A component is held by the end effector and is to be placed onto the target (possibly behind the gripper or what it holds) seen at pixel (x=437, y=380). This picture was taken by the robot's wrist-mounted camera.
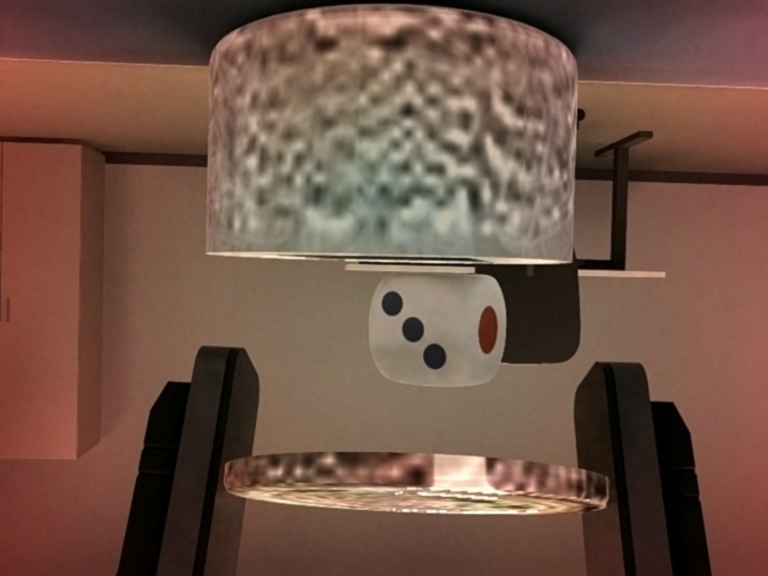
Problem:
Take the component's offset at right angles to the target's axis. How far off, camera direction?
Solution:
3.2 mm too close to the camera.
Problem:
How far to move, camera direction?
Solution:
3.2 mm away from the camera.
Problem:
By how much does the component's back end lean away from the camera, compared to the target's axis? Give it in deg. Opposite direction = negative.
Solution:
-21
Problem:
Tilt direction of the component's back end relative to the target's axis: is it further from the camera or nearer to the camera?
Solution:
nearer
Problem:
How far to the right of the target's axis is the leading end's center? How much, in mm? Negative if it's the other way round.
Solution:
-3.3
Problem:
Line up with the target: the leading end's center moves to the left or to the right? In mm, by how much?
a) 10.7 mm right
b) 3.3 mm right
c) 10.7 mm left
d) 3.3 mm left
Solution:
b
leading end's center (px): (414,477)
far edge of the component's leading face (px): (416,491)
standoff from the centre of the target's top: 15.2 mm
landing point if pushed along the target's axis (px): (417,382)
